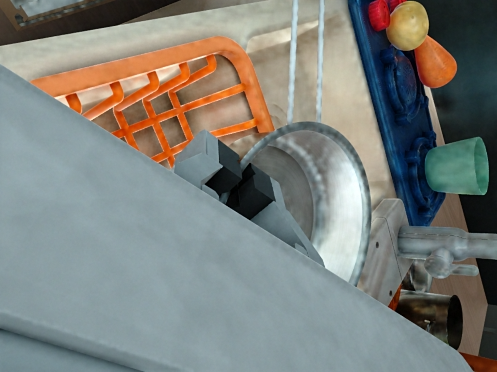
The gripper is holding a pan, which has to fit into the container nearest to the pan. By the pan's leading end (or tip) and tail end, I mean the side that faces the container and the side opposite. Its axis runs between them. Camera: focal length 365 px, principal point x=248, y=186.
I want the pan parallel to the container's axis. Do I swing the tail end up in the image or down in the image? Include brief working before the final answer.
Leading end at x=258, y=228
10 mm back along its center line: x=273, y=233
If it were straight, that would be at x=275, y=229
The difference has a component of 4.1 px down in the image
At about 2.25 px/mm, that's 4.1 / 2.25 = 1.8 mm
Its tail end leans asin(1.8 / 10) = 10° that way, so its leading end points up in the image
Answer: up

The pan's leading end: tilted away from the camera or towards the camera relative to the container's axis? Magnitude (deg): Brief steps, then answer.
Leading end at x=258, y=228
10 mm back along its center line: x=273, y=233
If it were straight, that would be at x=275, y=229
The difference has a component of 0.9 px towards the camera
At about 1.46 px/mm, that's 0.9 / 1.46 = 0.6 mm
Its tail end leans asin(0.6 / 10) = 3° that way, so its leading end points away from the camera
Answer: away, 3°

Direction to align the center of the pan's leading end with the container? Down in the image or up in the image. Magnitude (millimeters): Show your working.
Leading end at x=258, y=228, container at x=218, y=223
Gap along the axis ≈ 14.0 mm
Pushed straight in, it lands at x=237, y=228
Its miss has a component of 4.4 px down in the image
Scale that way ≈ 2.08 px/mm
Offset = 4.4 / 2.08 = 2.1 mm
Answer: up, 2.1 mm

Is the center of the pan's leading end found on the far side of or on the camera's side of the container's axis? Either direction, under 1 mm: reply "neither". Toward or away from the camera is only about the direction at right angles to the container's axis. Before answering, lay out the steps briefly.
Leading end at x=258, y=228, container at x=218, y=223
Gap along the axis ≈ 14.0 mm
Pushed straight in, it lands at x=237, y=228
Its miss has a component of 19.3 px away from the camera
Scale that way ≈ 1.54 px/mm
Offset = 19.3 / 1.54 = 12.5 mm
Answer: far side
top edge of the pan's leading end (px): x=272, y=137
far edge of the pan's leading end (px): x=315, y=230
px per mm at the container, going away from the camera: 1.6
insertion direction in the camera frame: [-0.71, 0.06, 0.70]
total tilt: 11°
